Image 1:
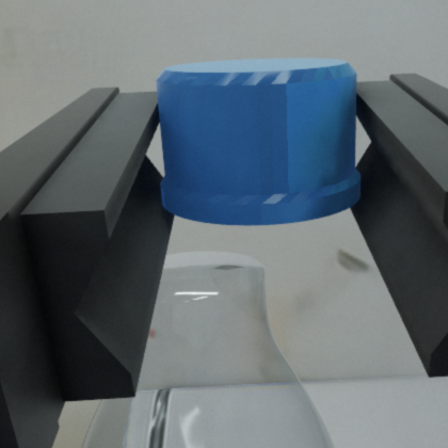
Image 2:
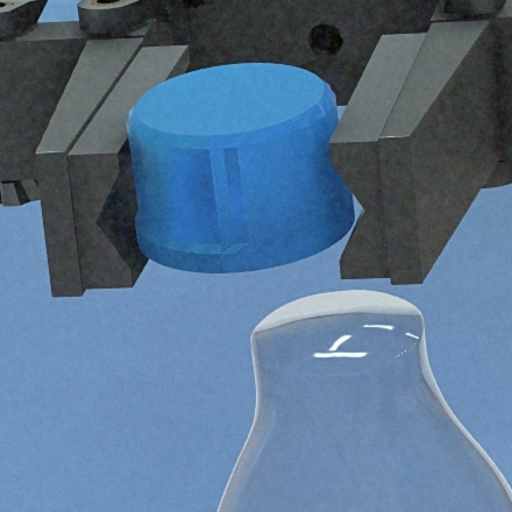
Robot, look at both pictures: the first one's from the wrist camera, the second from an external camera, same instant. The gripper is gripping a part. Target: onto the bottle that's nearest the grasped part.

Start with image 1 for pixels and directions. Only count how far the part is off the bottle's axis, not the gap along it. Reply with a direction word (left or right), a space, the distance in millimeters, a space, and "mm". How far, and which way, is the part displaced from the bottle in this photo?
right 13 mm

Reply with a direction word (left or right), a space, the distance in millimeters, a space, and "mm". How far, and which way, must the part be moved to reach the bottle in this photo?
left 13 mm

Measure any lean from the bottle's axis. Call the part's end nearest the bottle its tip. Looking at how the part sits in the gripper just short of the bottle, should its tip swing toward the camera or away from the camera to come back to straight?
Its tip should swing 3° toward the camera.

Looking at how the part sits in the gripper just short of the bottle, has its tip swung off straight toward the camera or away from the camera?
Its tip has swung 3° away from the camera.

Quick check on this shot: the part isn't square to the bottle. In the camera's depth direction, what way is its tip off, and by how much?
Away from the camera, 3°

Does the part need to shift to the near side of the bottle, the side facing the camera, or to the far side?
far

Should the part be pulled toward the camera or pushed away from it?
pushed
